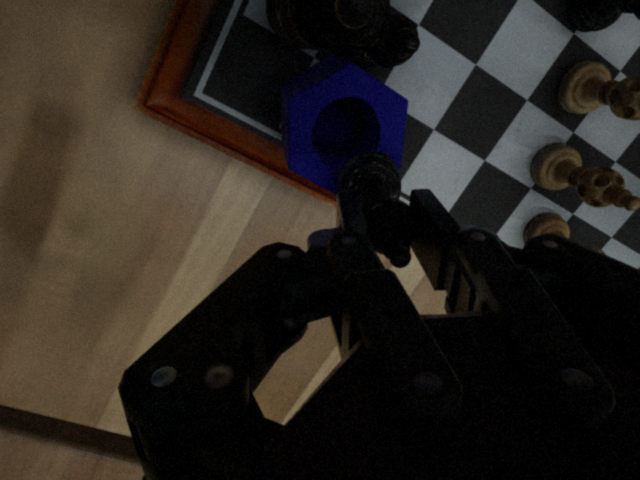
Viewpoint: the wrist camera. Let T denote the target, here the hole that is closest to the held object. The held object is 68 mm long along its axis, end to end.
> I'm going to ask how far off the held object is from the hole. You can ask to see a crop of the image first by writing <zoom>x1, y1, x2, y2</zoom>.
<zoom>250, 40, 510, 300</zoom>
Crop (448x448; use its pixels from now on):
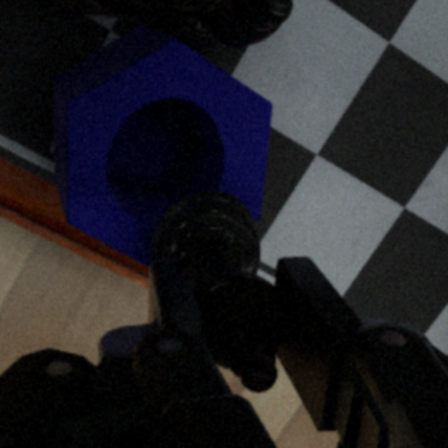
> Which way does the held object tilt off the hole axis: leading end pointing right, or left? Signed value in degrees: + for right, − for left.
5
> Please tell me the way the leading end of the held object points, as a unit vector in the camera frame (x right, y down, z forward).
[-0.05, -0.48, 0.88]
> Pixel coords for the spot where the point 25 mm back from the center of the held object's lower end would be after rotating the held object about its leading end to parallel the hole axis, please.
[231, 280]
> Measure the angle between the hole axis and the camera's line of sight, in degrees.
18°
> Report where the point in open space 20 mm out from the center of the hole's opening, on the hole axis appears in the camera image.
[185, 185]
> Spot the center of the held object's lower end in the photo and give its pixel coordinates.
[206, 245]
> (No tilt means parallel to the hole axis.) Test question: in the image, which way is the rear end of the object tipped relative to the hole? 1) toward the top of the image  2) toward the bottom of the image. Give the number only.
2
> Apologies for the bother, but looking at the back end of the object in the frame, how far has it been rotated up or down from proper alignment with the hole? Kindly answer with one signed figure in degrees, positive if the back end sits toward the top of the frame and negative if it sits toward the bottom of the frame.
-2°
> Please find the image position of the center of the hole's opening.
[168, 165]
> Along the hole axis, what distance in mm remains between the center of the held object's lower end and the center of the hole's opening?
5.2 mm
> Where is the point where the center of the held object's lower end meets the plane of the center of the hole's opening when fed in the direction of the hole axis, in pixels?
[201, 239]
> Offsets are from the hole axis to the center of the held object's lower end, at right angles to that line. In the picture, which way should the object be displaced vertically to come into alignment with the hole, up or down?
Up
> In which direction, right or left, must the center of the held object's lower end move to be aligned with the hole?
Left
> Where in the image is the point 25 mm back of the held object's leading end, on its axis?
[221, 284]
